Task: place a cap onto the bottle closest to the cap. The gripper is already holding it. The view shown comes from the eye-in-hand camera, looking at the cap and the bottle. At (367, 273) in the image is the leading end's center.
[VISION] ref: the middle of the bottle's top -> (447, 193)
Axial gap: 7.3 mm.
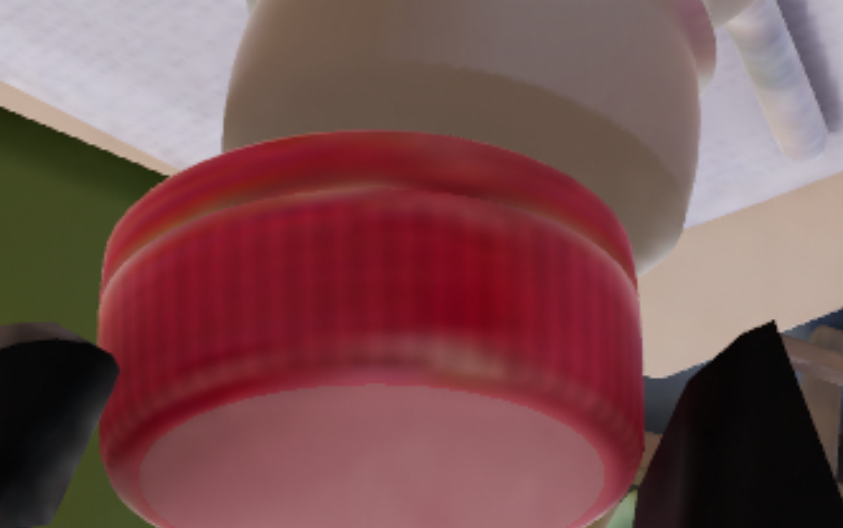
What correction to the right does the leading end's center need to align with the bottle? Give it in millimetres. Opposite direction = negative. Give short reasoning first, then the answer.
Leading end at (367, 273), bottle at (447, 193)
Gap along the axis ≈ 7.3 mm
Pushed straight on, it lands at (383, 192)
Its miss has a component of 63.0 px to the left
Scale that way ≈ 12.47 px/mm
Offset = 63.0 / 12.47 = 5.1 mm
=> 5.1

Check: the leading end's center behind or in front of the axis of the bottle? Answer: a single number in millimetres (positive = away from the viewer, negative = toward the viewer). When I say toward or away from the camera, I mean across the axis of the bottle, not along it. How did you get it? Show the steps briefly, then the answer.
Leading end at (367, 273), bottle at (447, 193)
Gap along the axis ≈ 7.3 mm
Pushed straight on, it lands at (383, 192)
Its miss has a component of 11.9 px away from the viewer
Scale that way ≈ 5.86 px/mm
Offset = 11.9 / 5.86 = 2.0 mm
=> 2.0

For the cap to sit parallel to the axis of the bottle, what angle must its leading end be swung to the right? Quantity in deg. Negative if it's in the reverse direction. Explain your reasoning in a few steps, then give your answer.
Leading end at (367, 273)
10 mm back along its center line: (369, 390)
If it were straight, that would be at (343, 391)
The difference has a component of 25.3 px to the right
At about 13.29 px/mm, that's 25.3 / 13.29 = 1.9 mm
Its back end leans asin(1.9 / 10) = 11° that way, so its leading end points to the left
=> 11

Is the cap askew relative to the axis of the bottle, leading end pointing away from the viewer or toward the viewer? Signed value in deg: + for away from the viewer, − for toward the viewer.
4
